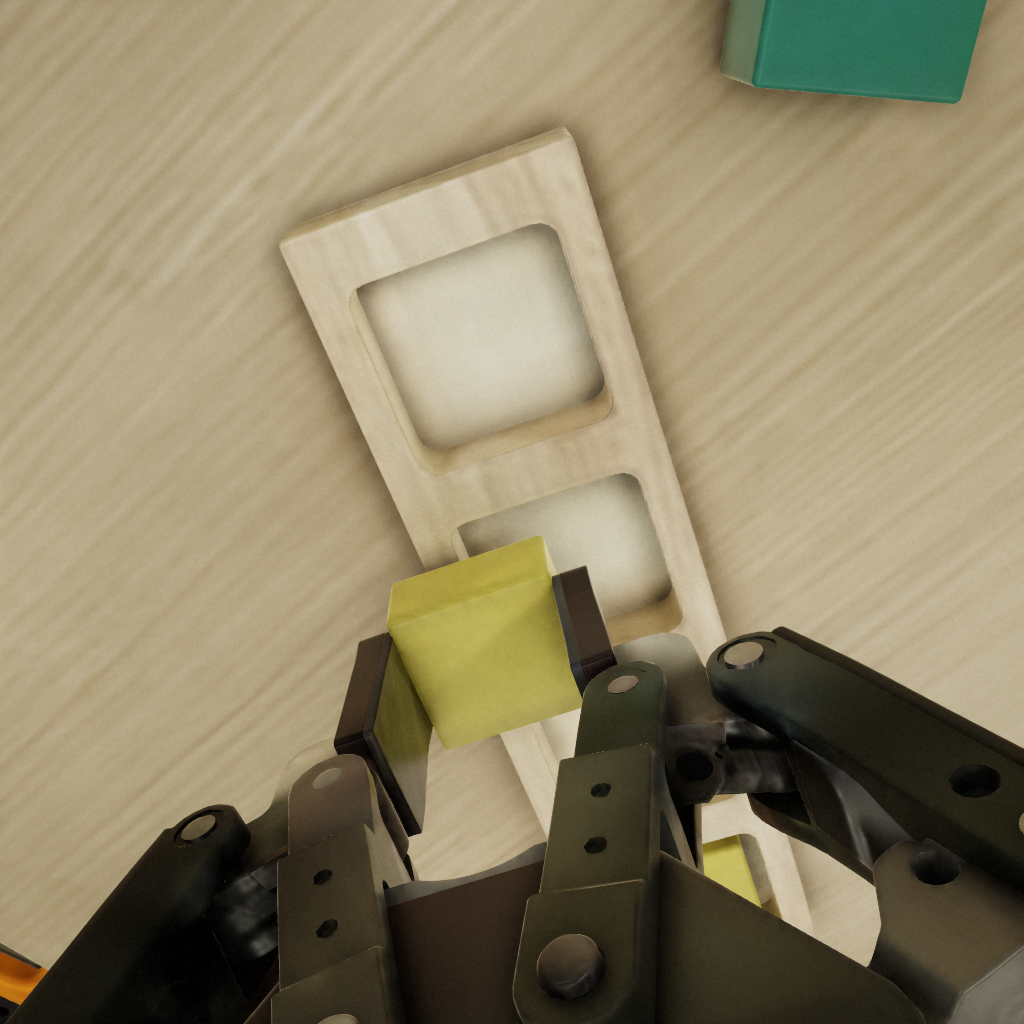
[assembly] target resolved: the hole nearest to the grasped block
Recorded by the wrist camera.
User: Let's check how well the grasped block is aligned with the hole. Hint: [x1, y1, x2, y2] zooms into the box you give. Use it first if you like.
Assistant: [270, 250, 860, 840]
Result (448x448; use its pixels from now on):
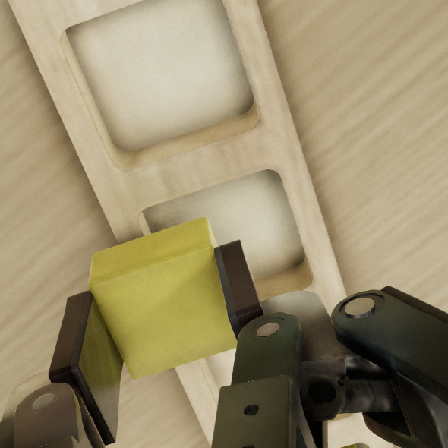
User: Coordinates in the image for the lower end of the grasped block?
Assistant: (168, 282)
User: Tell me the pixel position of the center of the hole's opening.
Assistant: (227, 250)
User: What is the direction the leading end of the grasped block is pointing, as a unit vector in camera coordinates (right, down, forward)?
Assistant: [-0.04, -0.41, 0.91]
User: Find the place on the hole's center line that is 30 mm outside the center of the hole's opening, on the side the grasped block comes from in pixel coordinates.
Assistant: (238, 316)
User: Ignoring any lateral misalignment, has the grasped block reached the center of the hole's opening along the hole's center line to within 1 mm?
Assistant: No
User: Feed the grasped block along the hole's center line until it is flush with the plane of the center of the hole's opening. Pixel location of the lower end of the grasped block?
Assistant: (168, 272)
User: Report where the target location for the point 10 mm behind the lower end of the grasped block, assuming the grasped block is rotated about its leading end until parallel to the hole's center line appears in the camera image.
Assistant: (169, 303)
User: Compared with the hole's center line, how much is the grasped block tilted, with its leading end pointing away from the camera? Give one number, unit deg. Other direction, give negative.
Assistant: 3
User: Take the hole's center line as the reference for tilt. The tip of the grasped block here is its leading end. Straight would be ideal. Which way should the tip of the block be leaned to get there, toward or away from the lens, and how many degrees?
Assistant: Toward the lens, 3°
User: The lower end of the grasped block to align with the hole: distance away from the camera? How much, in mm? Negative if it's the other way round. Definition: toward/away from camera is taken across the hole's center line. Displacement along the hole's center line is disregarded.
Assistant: -5.0
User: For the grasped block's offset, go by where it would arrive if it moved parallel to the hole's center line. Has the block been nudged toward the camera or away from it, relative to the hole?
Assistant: Away from it
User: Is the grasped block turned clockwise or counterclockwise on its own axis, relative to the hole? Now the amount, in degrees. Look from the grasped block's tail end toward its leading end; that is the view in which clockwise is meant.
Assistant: 0°
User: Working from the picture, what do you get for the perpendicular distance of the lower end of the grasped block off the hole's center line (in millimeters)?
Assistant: 17.4
